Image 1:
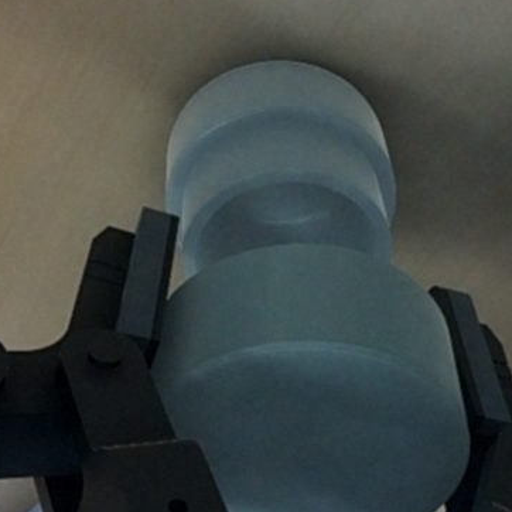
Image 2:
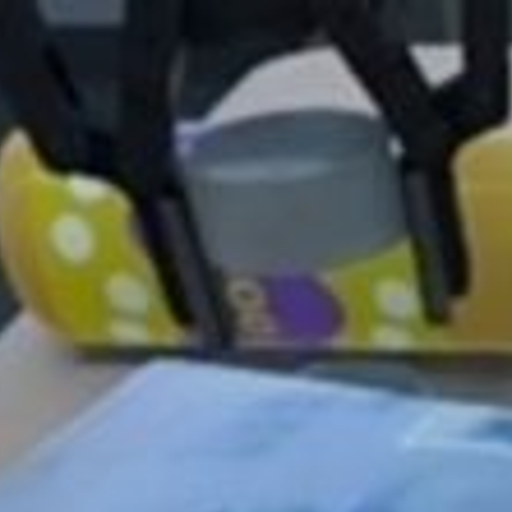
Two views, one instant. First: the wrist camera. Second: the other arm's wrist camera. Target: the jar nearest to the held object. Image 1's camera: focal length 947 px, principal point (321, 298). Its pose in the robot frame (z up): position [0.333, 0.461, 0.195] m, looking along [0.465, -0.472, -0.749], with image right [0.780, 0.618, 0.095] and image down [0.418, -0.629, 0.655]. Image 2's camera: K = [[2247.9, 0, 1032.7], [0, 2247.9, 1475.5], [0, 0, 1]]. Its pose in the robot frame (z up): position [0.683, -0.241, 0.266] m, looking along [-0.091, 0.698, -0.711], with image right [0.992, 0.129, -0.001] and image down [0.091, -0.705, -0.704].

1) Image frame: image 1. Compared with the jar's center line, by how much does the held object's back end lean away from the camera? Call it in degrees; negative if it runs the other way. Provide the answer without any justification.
+0.3
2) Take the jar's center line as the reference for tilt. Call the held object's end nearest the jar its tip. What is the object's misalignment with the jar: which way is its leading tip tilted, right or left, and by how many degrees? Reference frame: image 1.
Right, 3.3 degrees
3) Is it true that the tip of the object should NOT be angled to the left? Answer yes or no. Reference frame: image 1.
no
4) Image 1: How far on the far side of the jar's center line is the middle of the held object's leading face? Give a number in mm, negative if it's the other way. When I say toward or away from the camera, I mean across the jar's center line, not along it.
-5.3
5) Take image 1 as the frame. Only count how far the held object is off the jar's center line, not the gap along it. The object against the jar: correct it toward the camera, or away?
away
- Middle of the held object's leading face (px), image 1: (299, 361)
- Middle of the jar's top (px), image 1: (288, 258)
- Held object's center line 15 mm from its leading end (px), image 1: (301, 426)
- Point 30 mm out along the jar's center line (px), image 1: (299, 359)
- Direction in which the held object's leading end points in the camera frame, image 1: [-0.04, -0.66, 0.75]
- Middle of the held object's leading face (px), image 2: (309, 238)
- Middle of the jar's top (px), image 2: (347, 388)
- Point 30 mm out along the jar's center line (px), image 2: (322, 268)
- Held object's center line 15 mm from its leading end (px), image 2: (293, 175)
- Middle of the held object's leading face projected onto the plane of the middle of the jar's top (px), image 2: (339, 382)
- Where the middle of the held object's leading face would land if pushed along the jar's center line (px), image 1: (285, 238)
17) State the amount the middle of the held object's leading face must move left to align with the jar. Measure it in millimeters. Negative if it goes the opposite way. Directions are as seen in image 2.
-1.6
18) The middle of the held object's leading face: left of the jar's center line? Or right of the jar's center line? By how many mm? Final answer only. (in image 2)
1.6 mm left
